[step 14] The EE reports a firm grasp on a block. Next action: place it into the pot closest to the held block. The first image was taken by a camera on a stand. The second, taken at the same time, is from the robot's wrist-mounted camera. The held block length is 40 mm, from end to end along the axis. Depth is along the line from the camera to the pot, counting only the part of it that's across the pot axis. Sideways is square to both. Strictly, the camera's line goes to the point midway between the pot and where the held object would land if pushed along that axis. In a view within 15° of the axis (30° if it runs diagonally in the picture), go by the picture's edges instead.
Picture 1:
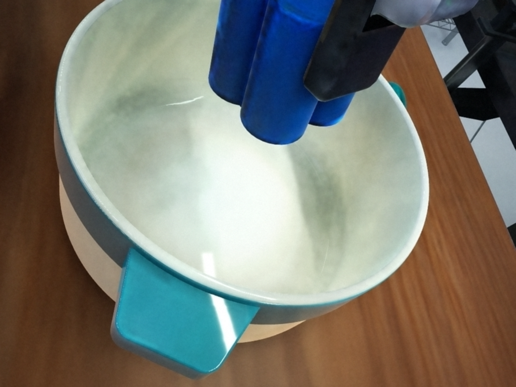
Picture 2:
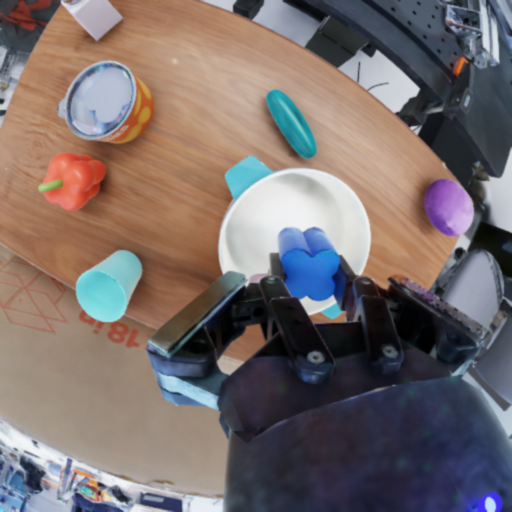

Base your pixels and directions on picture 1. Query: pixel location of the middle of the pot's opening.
x=266, y=111
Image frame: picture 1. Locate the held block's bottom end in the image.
x=277, y=94
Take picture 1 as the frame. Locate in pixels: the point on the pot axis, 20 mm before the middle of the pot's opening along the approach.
x=293, y=67
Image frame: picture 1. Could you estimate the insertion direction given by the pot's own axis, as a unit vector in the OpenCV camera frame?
[-0.37, 0.50, 0.79]
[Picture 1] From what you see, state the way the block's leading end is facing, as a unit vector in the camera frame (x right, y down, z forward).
[-0.22, 0.57, 0.79]
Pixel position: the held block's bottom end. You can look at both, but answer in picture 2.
x=301, y=249
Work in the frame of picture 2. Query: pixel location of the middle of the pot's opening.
x=300, y=250
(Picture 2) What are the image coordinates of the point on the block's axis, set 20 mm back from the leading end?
x=305, y=261
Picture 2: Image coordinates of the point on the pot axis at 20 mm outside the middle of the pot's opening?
x=308, y=259
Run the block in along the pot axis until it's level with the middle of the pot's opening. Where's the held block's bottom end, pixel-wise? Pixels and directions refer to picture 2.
x=299, y=247
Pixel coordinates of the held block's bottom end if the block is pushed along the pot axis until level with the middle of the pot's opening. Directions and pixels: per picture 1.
x=270, y=106
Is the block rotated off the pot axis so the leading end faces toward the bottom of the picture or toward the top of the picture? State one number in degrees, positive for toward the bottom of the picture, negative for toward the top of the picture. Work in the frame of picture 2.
-5
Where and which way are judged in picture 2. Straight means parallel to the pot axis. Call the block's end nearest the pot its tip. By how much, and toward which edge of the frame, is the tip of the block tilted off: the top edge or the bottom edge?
5° toward the top edge
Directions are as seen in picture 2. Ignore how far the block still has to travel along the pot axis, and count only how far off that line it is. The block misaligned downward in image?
No
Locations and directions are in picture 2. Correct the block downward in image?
Yes
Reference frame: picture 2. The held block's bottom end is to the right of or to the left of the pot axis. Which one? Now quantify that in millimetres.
1.6 mm left
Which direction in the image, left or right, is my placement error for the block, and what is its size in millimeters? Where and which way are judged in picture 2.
Left, 1.6 mm
